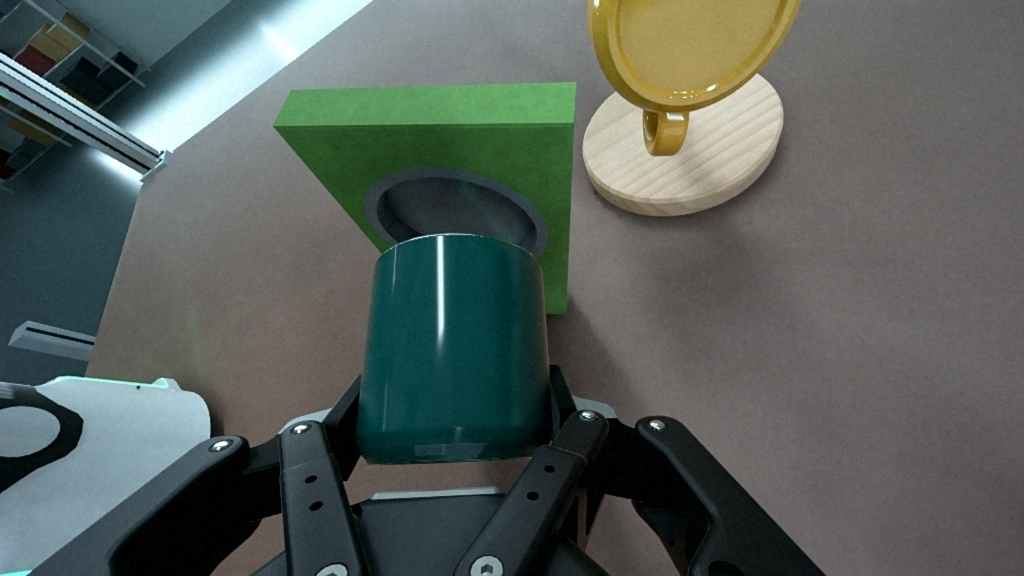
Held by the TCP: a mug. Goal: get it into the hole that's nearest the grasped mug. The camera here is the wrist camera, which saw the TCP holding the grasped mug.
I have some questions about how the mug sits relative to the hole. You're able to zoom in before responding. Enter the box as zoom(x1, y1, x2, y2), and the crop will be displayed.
zoom(240, 80, 670, 510)
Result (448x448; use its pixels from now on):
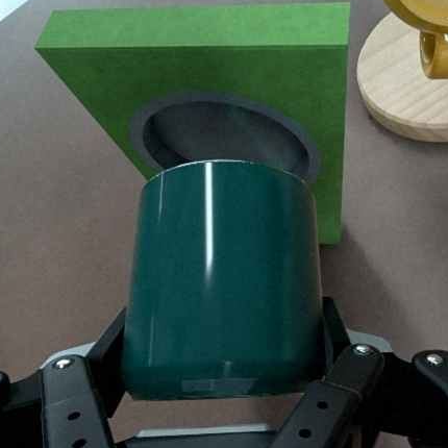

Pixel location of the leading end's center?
(229, 206)

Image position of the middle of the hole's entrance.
(227, 157)

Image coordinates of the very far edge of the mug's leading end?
(223, 238)

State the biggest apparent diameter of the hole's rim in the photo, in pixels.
171

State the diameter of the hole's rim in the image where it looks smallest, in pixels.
89

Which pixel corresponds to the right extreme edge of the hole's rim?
(306, 174)

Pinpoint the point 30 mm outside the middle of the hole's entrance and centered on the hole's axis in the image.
(215, 216)

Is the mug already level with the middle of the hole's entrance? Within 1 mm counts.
no

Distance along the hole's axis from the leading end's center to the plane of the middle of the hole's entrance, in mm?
26.7 mm

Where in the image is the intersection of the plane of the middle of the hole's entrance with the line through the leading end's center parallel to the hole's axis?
(239, 153)

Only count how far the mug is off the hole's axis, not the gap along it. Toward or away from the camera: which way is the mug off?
Toward the camera

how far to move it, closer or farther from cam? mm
farther, 6.0 mm

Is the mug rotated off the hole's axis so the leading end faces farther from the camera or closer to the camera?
farther

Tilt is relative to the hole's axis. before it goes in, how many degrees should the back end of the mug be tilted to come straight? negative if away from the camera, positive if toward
-3°

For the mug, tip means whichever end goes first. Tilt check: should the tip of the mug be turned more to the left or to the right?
right
